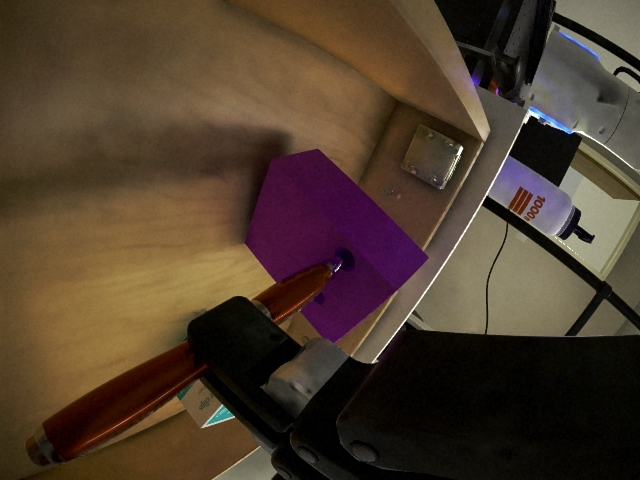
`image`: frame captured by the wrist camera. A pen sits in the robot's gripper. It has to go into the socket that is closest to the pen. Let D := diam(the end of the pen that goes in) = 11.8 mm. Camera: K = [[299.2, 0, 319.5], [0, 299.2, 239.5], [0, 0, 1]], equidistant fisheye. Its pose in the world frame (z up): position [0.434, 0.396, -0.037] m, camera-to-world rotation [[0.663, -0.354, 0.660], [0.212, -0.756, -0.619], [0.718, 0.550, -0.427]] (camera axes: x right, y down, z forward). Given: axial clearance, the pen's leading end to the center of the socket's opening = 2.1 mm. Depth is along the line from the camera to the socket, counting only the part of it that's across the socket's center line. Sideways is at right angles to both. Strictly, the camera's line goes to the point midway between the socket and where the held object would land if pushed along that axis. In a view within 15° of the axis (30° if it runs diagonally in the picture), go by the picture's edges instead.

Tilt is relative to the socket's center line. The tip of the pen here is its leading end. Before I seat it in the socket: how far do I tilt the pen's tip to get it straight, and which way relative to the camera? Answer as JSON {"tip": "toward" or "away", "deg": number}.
{"tip": "toward", "deg": 10}
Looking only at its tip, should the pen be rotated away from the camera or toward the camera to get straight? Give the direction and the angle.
Toward the camera, 10°
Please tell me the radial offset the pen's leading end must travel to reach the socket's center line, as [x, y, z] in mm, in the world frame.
[0.0, 0.3, 0.6]
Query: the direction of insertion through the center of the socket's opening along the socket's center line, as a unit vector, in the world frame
[1.00, 0.00, 0.00]
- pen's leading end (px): (340, 261)
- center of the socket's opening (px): (344, 259)
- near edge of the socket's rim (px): (352, 254)
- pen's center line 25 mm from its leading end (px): (308, 282)
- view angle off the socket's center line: 47 deg
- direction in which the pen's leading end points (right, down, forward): [0.55, -0.28, 0.78]
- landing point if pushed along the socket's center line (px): (343, 259)
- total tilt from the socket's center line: 10 deg
